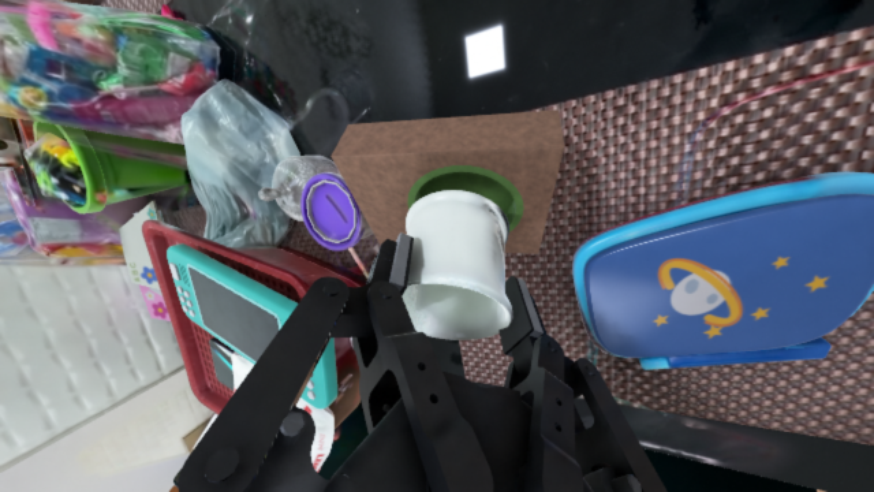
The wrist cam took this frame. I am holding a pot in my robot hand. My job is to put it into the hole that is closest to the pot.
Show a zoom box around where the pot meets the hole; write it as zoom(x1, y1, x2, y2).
zoom(360, 110, 600, 350)
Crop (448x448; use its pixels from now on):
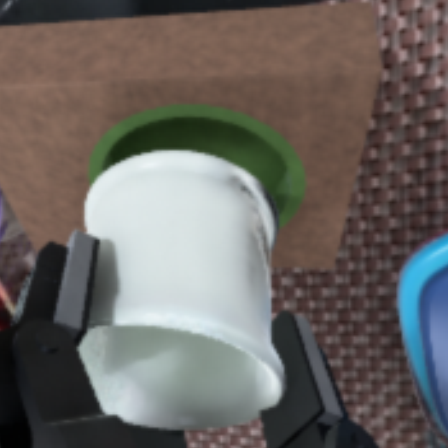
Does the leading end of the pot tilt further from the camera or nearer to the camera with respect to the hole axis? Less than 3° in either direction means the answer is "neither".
Further
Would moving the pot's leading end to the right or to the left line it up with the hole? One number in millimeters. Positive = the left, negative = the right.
-3.3
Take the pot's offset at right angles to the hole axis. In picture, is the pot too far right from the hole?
No
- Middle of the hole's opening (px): (193, 189)
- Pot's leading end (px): (180, 220)
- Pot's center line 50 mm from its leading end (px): (163, 349)
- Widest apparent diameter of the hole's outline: 191 px
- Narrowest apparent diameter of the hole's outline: 126 px
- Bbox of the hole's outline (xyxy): [101, 116, 291, 243]
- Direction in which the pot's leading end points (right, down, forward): [0.14, -0.78, 0.61]
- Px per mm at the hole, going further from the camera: 1.9
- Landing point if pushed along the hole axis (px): (184, 187)
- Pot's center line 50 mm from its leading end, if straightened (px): (162, 354)
